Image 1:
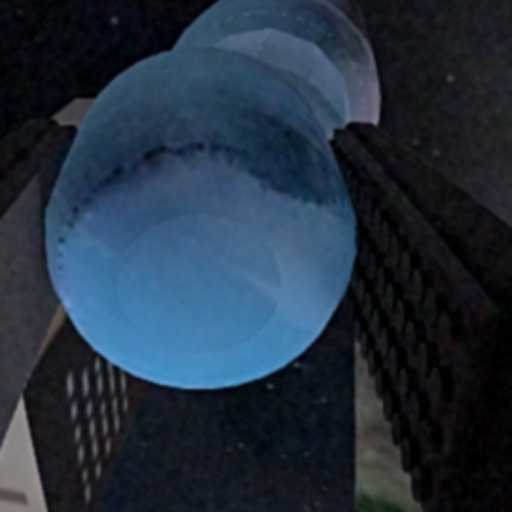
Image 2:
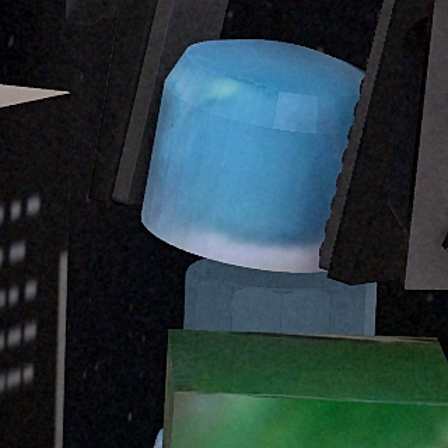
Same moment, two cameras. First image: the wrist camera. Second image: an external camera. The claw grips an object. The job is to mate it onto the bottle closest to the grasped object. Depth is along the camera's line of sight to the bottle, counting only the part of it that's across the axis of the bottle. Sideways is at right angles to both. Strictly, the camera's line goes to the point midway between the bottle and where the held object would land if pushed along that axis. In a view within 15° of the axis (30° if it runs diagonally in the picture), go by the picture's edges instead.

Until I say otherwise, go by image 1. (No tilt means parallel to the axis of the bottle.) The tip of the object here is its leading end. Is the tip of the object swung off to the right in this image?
No.
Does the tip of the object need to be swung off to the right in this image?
Yes.
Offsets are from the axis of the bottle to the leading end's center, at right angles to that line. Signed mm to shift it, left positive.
-5.9 mm
